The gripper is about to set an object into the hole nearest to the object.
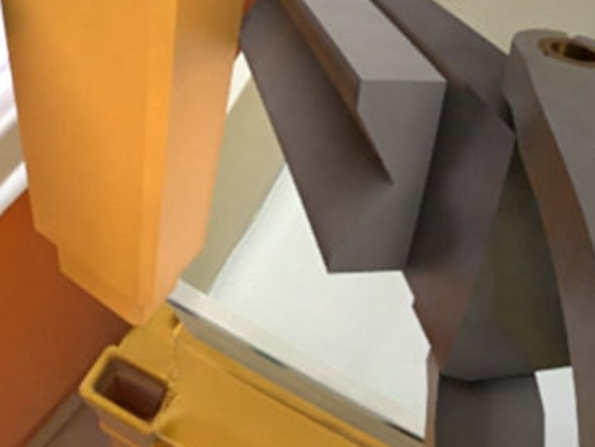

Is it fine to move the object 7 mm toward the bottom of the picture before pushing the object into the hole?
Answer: Not yet. Swing the object's upper end 12° toward the bottom of the picture, pivoting on its bottom. Twist it 7° counterclockwise, as seen from its upper end. Then make that move, and slide it straight in.
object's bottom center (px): (117, 275)
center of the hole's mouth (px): (128, 389)
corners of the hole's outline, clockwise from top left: (112, 356), (166, 389), (145, 423), (90, 389)
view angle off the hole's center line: 8°
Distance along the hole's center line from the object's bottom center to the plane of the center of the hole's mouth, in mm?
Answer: Can't tell exactly when looking along the axis: probably 137 to 171 mm. A side view would settle it.
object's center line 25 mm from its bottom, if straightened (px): (114, 241)
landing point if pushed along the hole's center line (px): (128, 372)
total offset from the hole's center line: 7 mm
